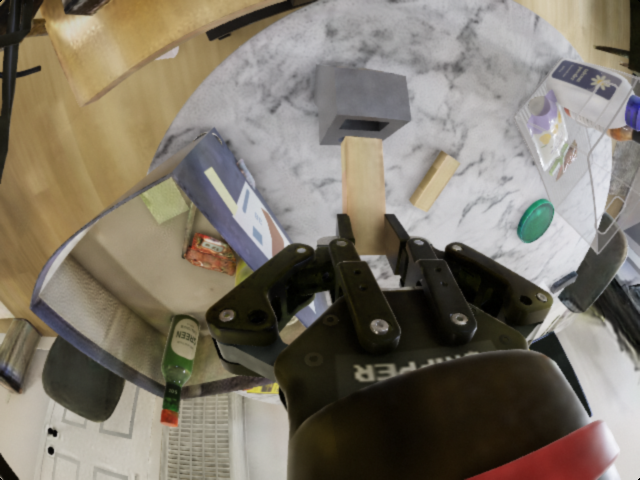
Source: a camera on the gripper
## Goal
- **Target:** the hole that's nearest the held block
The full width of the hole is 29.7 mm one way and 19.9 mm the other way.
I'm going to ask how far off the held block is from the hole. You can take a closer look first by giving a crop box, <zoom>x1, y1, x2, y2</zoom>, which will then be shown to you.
<zoom>260, 70, 440, 250</zoom>
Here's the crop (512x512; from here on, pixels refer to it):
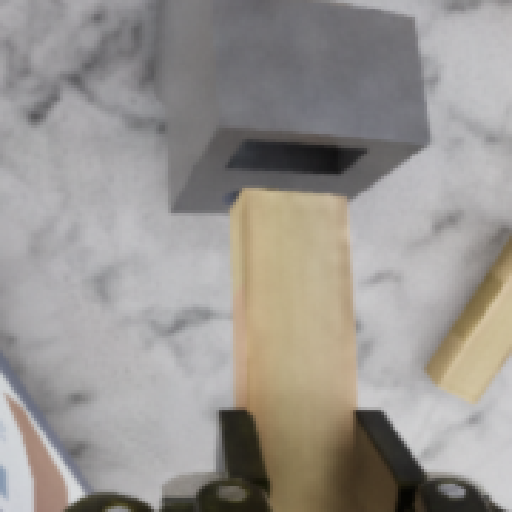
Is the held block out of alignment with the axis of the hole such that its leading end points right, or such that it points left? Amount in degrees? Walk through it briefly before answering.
Leading end at (287, 202)
50 mm back along its center line: (295, 416)
If it were straight, that would be at (297, 417)
The difference has a component of 1.4 px left
At about 4.48 px/mm, that's 1.4 / 4.48 = 0.3 mm
Its rear end leans asin(0.3 / 50) = 0° that way
So: 0°
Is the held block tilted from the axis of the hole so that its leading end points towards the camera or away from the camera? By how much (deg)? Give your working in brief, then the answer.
If it were straight, the held block would be seen about 74° from end-on
It's seen about 68° from end-on
Its rear end leans 74 - 68 = 6° towards the camera, so its leading end points away from the camera
So: Away, 6°
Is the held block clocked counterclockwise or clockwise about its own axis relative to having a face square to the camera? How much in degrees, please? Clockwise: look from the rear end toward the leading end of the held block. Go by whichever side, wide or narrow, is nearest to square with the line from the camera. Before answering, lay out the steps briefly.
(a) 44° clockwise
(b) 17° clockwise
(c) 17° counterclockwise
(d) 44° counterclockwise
Across its leading end, its midline runs from (235, 198) to (337, 206)
Square to the camera, that would run from (234, 204) to (340, 201)
So it's rolled about 17° clockwise
So: b
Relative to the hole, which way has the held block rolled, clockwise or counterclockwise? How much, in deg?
Counterclockwise, 1°
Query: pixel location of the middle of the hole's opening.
(295, 158)
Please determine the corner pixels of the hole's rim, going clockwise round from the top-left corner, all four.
(244, 140), (370, 149), (340, 175), (224, 168)
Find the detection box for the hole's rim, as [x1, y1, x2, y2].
[224, 140, 370, 175]
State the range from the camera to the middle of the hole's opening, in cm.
18.8 cm
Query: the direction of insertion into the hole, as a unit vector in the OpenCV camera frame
[-0.03, -1.00, -0.07]
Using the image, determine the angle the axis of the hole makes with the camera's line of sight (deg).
71°
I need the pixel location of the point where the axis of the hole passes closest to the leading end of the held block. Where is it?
(298, 202)
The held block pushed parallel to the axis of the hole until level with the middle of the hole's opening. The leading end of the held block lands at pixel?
(284, 158)
